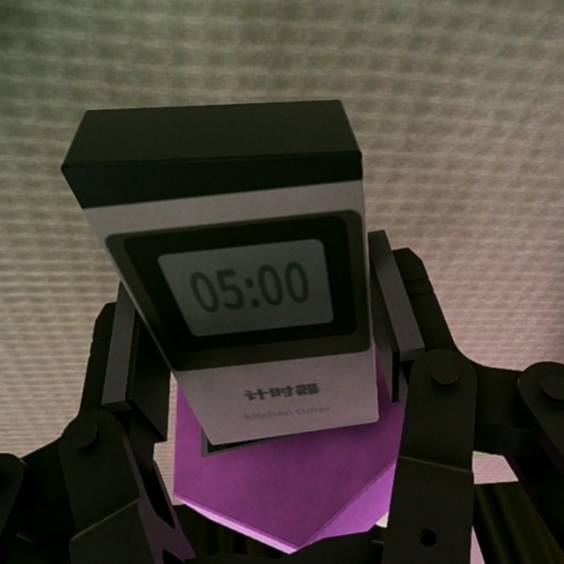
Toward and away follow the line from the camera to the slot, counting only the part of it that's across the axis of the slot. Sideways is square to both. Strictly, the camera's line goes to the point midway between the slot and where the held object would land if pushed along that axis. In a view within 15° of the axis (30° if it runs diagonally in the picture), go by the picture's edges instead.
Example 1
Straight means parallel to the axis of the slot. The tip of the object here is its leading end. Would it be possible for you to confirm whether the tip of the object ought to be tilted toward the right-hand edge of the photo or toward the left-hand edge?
It ought to be tilted toward the right-hand edge.

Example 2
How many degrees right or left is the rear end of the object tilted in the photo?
12.4° right.

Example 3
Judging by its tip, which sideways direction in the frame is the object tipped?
Left

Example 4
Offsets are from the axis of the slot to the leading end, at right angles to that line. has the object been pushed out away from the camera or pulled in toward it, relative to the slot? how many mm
pulled in toward the camera, 8 mm

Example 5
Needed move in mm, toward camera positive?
-8 mm

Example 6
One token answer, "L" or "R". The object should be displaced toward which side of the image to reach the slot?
L
